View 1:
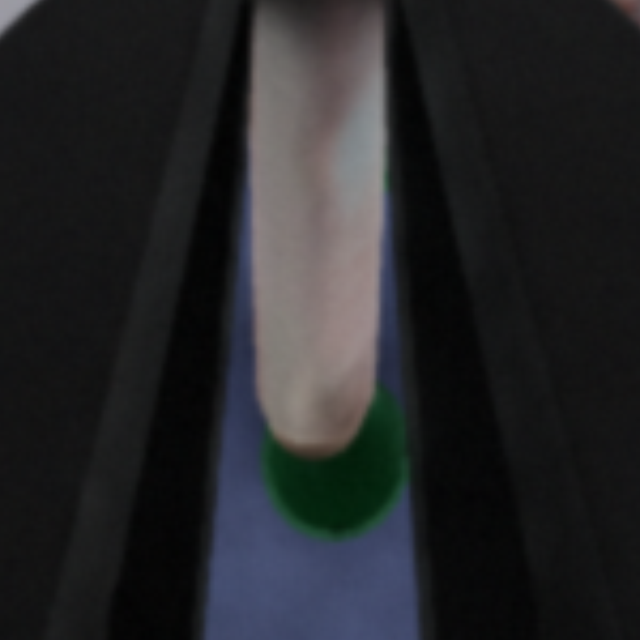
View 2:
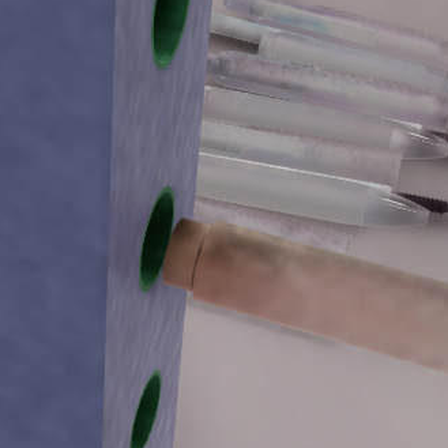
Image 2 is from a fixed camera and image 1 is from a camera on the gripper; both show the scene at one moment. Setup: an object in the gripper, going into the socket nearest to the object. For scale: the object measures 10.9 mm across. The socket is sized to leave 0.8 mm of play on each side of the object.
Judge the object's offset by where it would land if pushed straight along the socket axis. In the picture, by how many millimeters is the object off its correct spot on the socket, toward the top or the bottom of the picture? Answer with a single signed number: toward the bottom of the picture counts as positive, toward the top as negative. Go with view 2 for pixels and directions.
+1.0 mm
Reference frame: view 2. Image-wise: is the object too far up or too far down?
Too far down
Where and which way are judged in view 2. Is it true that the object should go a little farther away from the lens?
No
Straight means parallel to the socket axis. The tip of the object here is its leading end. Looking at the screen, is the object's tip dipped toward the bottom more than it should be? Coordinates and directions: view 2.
No
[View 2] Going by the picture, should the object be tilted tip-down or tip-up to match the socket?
tip-down
